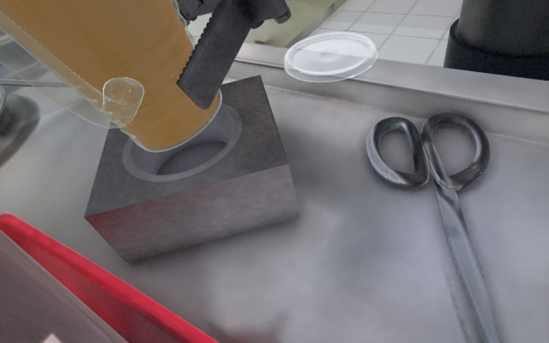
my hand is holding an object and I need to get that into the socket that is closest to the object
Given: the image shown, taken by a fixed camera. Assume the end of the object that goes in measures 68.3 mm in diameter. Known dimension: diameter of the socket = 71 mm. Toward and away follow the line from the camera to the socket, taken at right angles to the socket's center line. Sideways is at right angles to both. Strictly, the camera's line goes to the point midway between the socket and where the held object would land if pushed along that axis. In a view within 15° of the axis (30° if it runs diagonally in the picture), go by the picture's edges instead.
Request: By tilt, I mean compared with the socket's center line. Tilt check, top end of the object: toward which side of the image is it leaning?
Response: Left
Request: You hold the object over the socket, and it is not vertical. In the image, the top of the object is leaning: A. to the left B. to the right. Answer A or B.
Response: A
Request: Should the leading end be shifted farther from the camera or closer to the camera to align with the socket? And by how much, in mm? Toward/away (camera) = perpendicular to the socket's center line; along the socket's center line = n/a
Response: Closer, 7.7 mm
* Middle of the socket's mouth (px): x=182, y=136
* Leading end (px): x=180, y=117
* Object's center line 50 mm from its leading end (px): x=130, y=53
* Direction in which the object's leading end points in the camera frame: [0.38, 0.62, 0.69]
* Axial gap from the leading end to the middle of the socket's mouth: 8.8 mm
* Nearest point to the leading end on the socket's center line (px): x=177, y=125
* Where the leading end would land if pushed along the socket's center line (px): x=185, y=128
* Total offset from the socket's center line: 8.8 mm
